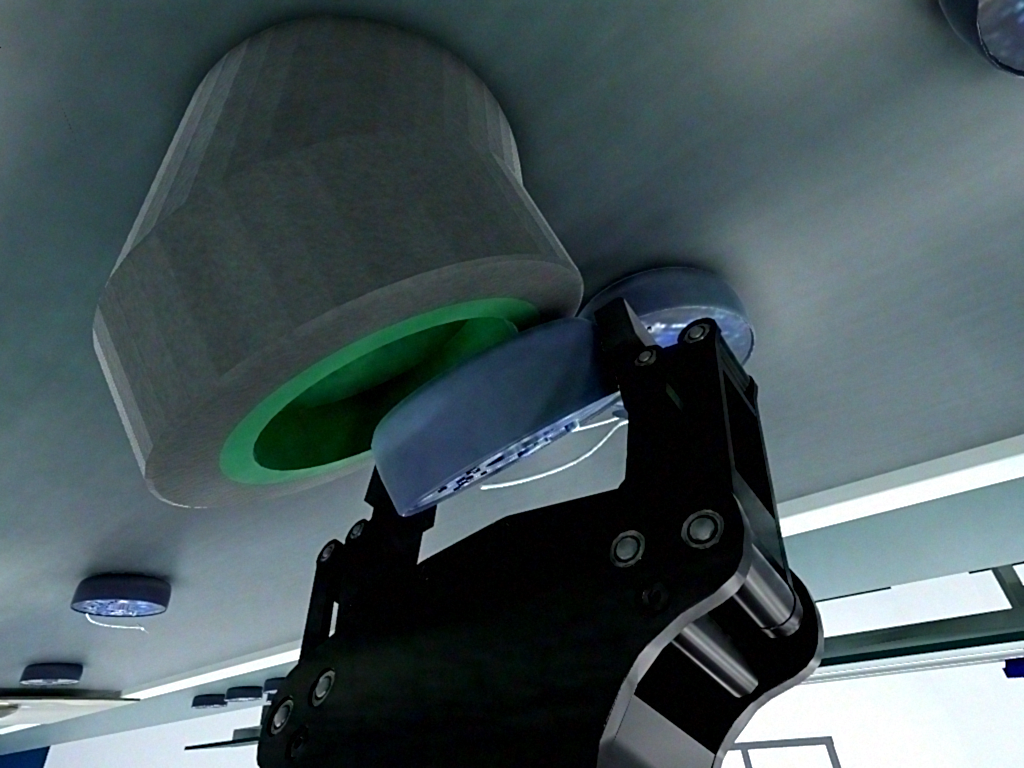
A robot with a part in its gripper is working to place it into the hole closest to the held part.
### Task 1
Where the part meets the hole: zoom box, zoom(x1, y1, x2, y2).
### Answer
zoom(230, 120, 840, 730)
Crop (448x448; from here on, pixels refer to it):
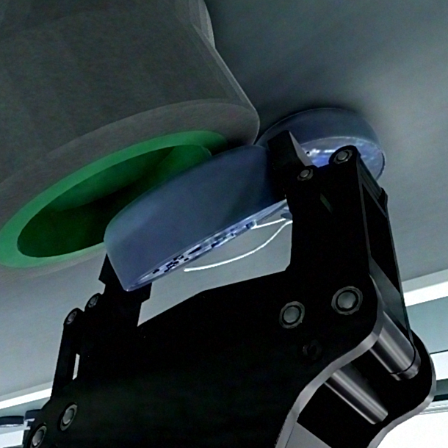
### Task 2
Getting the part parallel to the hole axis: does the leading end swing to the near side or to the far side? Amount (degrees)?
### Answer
3° to the far side
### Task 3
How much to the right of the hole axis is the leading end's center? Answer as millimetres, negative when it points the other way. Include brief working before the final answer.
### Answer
Leading end at (185, 192), hole at (123, 205)
Gap along the axis ≈ 4.8 mm
Pushed straight in, it lands at (179, 180)
Its miss has a component of 61.3 px right
Scale that way ≈ 2.97 px/mm
Offset = 61.3 / 2.97 = 20.6 mm
Answer: 20.6
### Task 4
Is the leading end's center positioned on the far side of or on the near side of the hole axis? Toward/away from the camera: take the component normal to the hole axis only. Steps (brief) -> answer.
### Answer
Leading end at (185, 192), hole at (123, 205)
Gap along the axis ≈ 4.8 mm
Pushed straight in, it lands at (179, 180)
Its miss has a component of 4.1 px to the far side
Scale that way ≈ 0.88 px/mm
Offset = 4.1 / 0.88 = 4.7 mm
Answer: Far side
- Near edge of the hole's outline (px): (94, 174)
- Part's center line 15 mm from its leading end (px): (206, 230)
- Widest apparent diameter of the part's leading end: 181 px
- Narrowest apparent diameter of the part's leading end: 39 px
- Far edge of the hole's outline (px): (140, 224)
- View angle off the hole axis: 72°
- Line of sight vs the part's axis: 78°
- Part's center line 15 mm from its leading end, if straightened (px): (207, 229)
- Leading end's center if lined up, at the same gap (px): (129, 218)
